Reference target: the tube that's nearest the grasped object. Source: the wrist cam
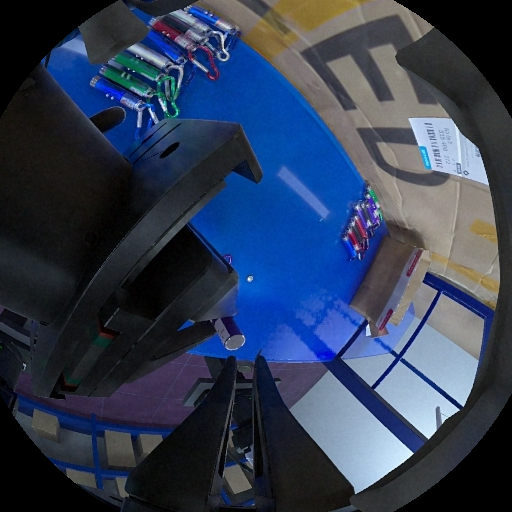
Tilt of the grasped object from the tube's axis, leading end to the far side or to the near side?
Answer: far side

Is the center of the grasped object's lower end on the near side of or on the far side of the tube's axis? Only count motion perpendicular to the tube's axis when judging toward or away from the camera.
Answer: far side

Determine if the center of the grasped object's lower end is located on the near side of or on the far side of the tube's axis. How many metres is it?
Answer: 0.0037 m to the far side

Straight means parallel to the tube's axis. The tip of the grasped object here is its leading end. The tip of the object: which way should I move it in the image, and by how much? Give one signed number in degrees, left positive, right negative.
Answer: 26°

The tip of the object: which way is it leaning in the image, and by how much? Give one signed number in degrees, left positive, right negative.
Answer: -26°

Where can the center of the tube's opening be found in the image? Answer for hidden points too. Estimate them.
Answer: [235, 342]

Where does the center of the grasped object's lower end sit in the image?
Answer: [245, 364]

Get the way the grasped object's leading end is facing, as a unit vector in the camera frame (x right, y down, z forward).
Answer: [0.02, -0.39, 0.92]

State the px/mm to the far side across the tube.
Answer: 1.1

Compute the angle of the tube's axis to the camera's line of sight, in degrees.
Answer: 52

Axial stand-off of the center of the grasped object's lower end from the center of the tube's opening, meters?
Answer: 0.0135 m

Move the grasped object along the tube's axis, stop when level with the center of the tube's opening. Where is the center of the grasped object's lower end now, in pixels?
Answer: [235, 346]

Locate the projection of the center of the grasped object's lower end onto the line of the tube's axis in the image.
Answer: [245, 360]
